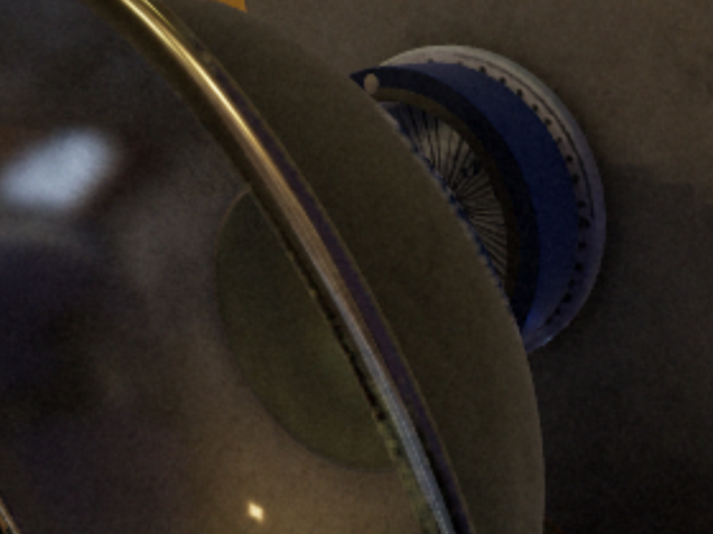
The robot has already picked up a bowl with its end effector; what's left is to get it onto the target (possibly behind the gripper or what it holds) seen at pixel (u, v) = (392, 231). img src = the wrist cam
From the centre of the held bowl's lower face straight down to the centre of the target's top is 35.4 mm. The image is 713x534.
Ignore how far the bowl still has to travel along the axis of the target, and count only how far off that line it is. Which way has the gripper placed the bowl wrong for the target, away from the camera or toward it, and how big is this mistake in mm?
Away from the camera, 6 mm.
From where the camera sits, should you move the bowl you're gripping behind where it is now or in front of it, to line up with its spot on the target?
In front
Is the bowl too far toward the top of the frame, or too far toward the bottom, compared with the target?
Too far toward the bottom
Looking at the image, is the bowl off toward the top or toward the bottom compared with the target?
It's off toward the bottom of the image.
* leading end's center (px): (318, 330)
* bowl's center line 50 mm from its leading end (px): (162, 417)
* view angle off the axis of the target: 42°
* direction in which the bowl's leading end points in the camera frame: [0.60, -0.43, 0.68]
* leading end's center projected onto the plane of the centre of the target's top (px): (402, 288)
